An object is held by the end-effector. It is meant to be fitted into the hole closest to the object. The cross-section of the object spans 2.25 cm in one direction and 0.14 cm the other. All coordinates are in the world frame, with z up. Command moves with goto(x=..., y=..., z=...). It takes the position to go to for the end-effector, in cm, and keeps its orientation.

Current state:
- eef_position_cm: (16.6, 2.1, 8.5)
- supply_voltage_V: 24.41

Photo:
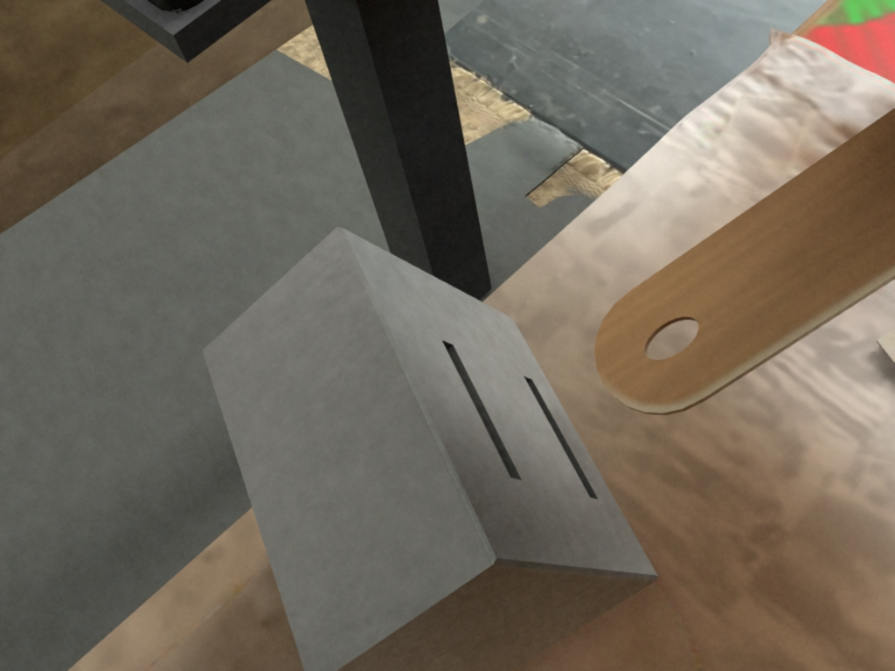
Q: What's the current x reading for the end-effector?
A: 16.6

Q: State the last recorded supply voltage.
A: 24.41 V
